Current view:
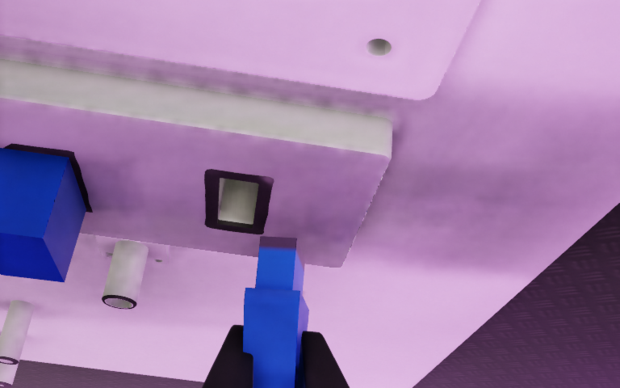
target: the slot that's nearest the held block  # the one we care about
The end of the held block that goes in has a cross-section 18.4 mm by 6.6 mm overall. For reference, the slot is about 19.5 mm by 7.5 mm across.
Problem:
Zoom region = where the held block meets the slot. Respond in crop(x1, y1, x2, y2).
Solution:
crop(120, 68, 440, 388)
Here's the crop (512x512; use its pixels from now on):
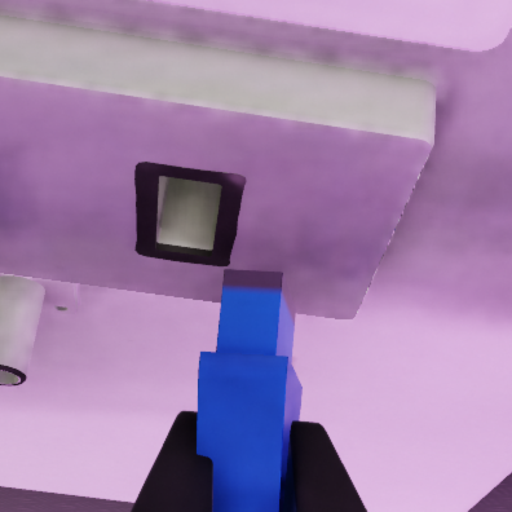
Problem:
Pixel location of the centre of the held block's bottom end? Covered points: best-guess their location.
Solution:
(262, 290)
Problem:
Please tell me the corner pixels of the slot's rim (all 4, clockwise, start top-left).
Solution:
(157, 175), (223, 184), (212, 257), (154, 249)
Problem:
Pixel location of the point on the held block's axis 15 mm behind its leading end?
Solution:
(251, 418)
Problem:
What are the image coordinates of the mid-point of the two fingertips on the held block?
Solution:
(255, 429)
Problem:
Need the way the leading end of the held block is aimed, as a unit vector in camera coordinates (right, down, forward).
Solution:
[0.07, -0.95, 0.31]
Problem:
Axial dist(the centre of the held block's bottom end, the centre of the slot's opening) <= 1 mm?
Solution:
no
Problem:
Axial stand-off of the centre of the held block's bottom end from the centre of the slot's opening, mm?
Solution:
8.2 mm
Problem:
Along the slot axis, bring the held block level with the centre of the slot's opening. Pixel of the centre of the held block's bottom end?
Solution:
(269, 229)
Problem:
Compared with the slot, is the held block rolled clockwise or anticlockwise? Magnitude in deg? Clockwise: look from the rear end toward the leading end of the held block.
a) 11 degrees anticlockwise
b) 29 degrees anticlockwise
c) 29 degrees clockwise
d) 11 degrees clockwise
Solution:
a
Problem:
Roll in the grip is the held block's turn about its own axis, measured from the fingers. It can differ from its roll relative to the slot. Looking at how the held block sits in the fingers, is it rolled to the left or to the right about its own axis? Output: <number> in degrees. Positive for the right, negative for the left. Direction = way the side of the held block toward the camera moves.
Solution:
-14
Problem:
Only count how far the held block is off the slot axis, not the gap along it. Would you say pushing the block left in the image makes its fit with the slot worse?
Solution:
No
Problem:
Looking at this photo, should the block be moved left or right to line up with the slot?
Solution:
It should be moved left.
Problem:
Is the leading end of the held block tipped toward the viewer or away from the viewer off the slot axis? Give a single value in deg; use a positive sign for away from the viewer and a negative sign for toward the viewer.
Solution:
-11
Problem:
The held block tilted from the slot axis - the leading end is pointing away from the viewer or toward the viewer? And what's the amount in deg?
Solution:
11 degrees toward
